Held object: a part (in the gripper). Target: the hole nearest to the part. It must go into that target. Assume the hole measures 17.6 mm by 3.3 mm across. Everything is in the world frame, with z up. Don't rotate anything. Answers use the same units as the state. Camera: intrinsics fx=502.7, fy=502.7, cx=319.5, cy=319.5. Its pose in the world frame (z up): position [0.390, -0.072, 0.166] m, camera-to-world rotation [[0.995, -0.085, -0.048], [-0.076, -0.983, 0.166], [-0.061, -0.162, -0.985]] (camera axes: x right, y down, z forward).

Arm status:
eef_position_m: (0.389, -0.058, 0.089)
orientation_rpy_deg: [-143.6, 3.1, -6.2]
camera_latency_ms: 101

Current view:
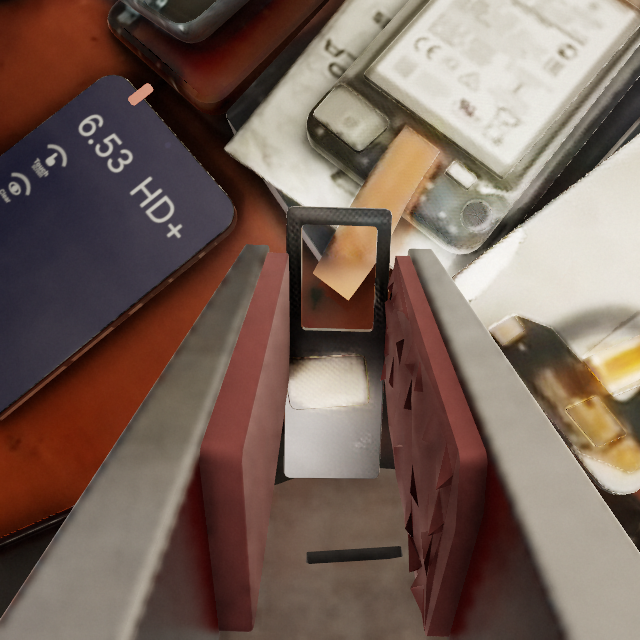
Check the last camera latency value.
101 ms

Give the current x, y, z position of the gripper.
(0.389, -0.058, 0.089)
